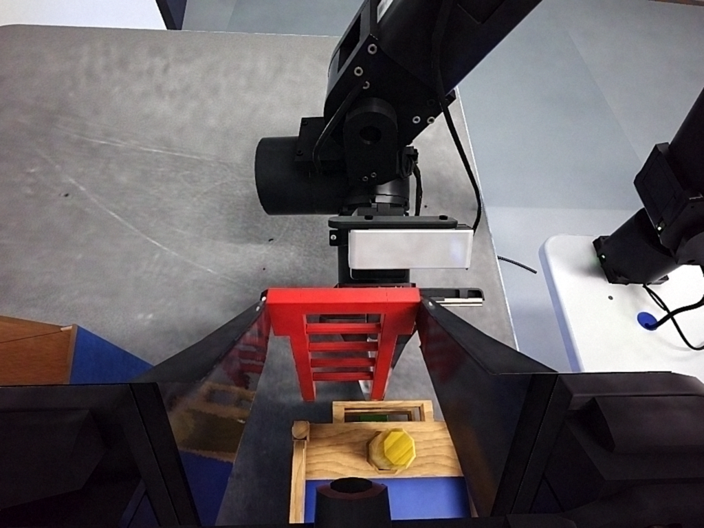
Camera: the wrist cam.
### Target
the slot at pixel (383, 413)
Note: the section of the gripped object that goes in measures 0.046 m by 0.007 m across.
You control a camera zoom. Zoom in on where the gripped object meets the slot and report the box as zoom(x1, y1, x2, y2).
zoom(150, 250, 400, 500)
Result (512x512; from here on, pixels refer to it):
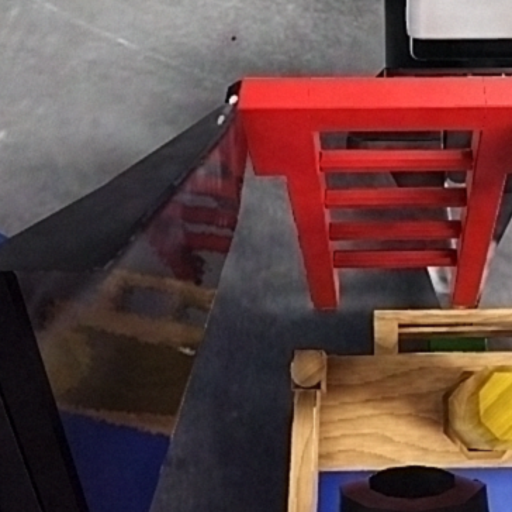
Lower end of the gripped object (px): (394, 301)
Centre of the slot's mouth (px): (477, 334)
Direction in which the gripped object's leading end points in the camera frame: [-0.02, 0.67, 0.74]
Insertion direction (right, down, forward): [-0.03, 0.50, 0.87]
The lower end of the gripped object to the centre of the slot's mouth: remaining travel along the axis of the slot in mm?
Can't tell exactly from nearly end-on: probably 5 to 29 mm. A look from the side would settle it.
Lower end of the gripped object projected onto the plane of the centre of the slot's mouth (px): (394, 307)
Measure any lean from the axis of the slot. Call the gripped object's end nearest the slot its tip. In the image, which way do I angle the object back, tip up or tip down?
Tip up
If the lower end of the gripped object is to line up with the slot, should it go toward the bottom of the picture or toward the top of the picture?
Down
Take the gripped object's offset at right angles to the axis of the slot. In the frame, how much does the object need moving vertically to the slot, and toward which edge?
7 mm, toward the bottom edge
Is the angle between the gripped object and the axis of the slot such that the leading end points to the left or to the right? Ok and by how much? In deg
0°
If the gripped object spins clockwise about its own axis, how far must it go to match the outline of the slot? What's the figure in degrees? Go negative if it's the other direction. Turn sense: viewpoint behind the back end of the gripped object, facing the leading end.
0
